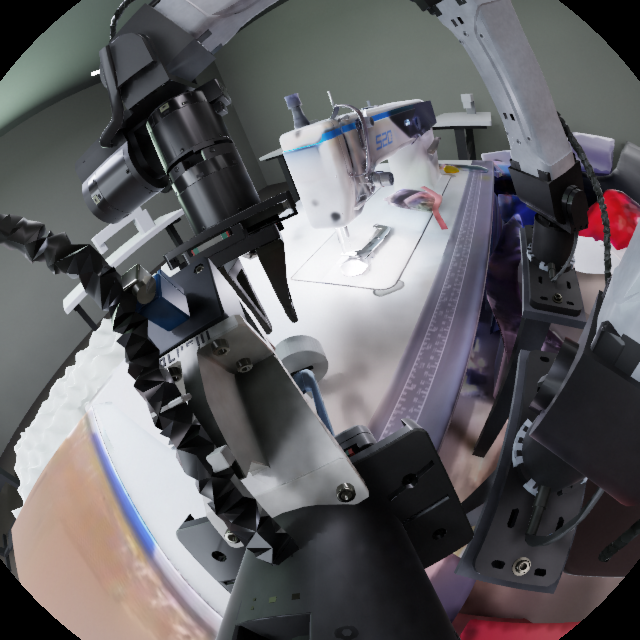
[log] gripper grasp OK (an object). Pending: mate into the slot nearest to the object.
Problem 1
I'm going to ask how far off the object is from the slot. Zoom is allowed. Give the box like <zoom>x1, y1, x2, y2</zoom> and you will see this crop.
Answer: <zoom>260, 330, 360, 430</zoom>
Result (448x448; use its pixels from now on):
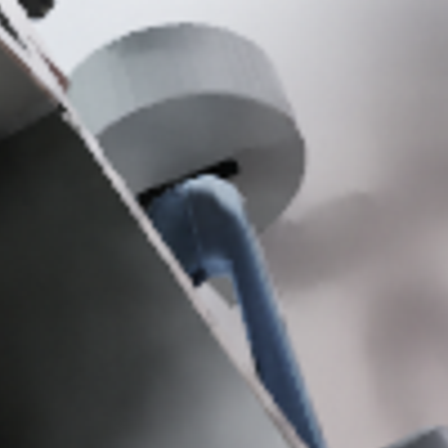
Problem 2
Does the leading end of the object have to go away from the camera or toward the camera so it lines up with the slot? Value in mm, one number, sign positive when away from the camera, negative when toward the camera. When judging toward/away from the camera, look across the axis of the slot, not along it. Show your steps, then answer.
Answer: Leading end at (184, 189), slot at (186, 184)
Gap along the axis ≈ 3.9 mm
Pushed straight in, it lands at (180, 175)
Its miss has a component of 10.5 px toward the camera
Scale that way ≈ 3.38 px/mm
Offset = 10.5 / 3.38 = 3.1 mm
So: 3.1
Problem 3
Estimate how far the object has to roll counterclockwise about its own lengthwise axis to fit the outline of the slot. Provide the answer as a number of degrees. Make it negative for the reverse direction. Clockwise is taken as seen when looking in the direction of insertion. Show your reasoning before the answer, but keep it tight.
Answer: Across its leading end, its midline runs from (153, 203) to (215, 175)
Matched to the slot, that would run from (152, 201) to (217, 177)
So it's rolled about 5° counterclockwise
So: -5
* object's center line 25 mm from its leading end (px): (211, 290)
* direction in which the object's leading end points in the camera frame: [-0.24, -0.59, 0.77]
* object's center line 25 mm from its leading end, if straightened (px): (212, 290)
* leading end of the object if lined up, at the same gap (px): (190, 199)
